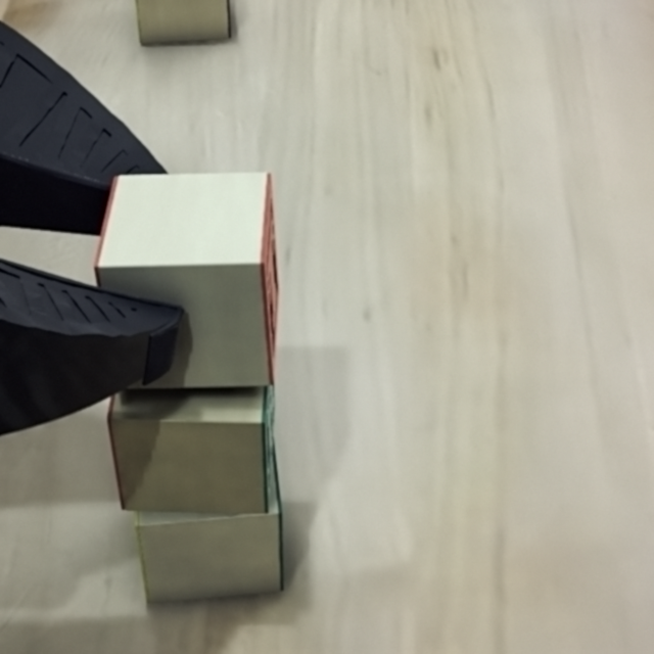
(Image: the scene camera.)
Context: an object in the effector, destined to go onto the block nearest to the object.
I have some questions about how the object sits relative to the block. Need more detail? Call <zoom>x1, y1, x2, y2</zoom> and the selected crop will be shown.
<zoom>10, 120, 340, 450</zoom>
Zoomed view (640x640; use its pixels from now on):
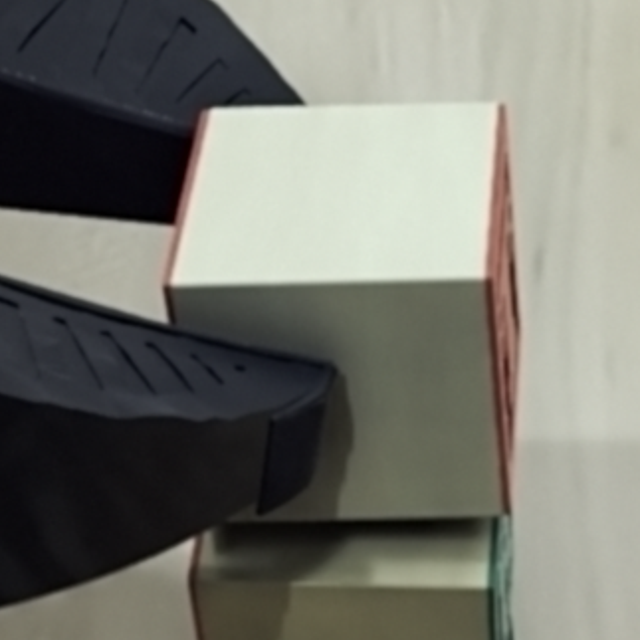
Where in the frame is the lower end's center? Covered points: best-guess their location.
(369, 424)
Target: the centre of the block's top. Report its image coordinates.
(354, 473)
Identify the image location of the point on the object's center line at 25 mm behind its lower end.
(345, 223)
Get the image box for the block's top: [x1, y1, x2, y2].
[184, 367, 511, 588]
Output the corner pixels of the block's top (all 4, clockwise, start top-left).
(222, 367), (511, 374), (496, 588), (184, 581)
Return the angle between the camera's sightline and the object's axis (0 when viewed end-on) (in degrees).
51 degrees
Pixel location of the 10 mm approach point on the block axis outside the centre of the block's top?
(348, 404)
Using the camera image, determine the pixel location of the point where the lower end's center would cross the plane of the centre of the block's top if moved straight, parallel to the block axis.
(370, 445)
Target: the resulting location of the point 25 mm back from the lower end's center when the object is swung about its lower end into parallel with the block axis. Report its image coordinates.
(354, 241)
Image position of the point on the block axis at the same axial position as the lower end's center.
(352, 453)
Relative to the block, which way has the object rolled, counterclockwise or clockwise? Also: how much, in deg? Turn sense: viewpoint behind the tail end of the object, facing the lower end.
Counterclockwise, 1 degree
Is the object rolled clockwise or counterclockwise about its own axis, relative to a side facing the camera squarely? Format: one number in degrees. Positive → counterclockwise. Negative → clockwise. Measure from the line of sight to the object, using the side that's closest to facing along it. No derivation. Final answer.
-9
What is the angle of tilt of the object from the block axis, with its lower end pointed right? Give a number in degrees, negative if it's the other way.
2
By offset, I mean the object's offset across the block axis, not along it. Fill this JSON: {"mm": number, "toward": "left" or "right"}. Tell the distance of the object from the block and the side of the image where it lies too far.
{"mm": 1.9, "toward": "right"}
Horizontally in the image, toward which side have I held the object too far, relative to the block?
The right.
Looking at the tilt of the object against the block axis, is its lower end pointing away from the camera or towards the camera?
Towards
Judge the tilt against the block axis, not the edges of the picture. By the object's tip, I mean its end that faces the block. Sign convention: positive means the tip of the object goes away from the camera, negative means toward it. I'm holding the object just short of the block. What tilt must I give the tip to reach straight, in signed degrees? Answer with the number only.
7
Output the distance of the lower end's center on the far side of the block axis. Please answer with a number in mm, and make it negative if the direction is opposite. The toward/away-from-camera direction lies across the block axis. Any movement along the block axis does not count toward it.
3.8
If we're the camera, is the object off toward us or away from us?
away from us
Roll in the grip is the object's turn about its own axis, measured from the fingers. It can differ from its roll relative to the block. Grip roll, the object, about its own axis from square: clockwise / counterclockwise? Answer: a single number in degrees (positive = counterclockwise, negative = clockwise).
-4
